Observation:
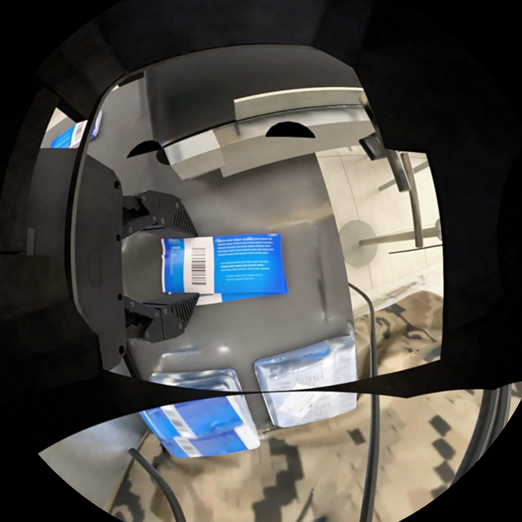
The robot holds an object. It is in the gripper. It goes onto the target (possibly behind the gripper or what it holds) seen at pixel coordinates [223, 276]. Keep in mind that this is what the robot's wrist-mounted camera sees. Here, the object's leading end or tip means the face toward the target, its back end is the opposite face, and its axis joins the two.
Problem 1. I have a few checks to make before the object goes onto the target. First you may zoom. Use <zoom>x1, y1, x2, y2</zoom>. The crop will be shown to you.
<zoom>130, 180, 350, 400</zoom>
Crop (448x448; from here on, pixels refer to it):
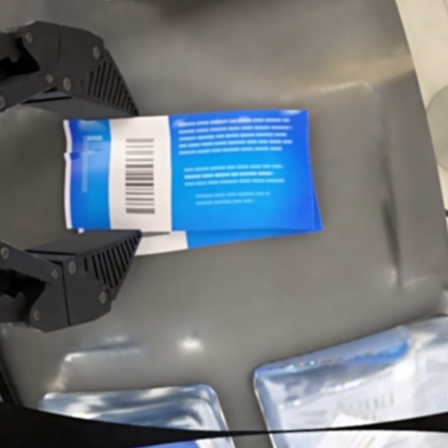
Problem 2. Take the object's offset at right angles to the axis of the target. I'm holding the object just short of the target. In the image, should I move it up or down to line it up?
down
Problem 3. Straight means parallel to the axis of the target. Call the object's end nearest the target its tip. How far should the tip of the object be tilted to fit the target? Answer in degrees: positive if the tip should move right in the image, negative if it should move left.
-4.5°
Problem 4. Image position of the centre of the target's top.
[190, 196]
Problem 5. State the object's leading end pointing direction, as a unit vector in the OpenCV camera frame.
[0.03, 0.00, 1.00]
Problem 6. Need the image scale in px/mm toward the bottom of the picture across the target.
2.0
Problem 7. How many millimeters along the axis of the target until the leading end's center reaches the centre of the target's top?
Hard to tell when looking along the axis: probably 0 to 14 mm. A side view would settle it.
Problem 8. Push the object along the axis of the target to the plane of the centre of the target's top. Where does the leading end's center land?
[181, 179]
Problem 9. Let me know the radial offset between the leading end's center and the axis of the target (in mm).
9.4 mm
